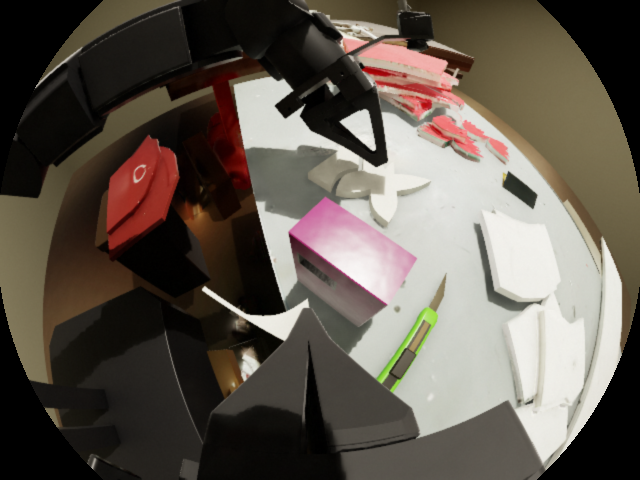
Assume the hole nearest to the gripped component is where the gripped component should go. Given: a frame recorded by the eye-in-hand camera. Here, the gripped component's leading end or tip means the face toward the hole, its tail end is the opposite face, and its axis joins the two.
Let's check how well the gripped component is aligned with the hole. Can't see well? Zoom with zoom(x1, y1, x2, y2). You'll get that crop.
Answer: zoom(270, 210, 370, 310)
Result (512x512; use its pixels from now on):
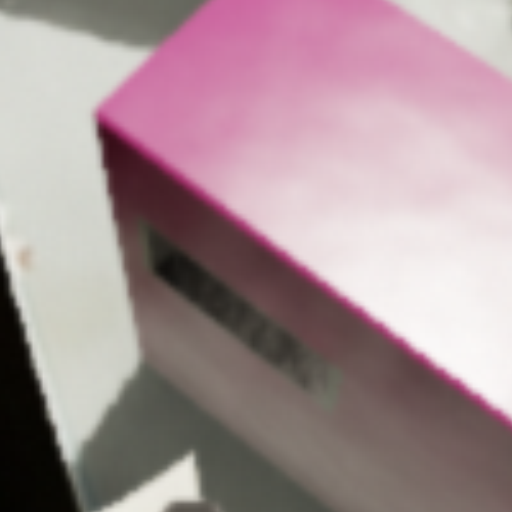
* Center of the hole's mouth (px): [236, 316]
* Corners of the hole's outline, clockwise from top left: [145, 223], [332, 366], [322, 404], [152, 272]
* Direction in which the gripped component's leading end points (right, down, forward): [0.43, -0.77, 0.46]
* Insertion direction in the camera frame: [0.63, -0.66, 0.40]
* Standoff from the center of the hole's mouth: 15.4 mm
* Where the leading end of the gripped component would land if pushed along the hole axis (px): [282, 361]
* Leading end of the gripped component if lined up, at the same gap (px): [144, 416]
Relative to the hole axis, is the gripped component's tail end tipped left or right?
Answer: Right
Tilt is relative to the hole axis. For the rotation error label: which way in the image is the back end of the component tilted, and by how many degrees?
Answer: Right, 13°
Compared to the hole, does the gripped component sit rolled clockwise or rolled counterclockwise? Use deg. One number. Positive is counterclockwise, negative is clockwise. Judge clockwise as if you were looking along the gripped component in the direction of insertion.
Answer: -3
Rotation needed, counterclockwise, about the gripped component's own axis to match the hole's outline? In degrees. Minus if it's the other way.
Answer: 3
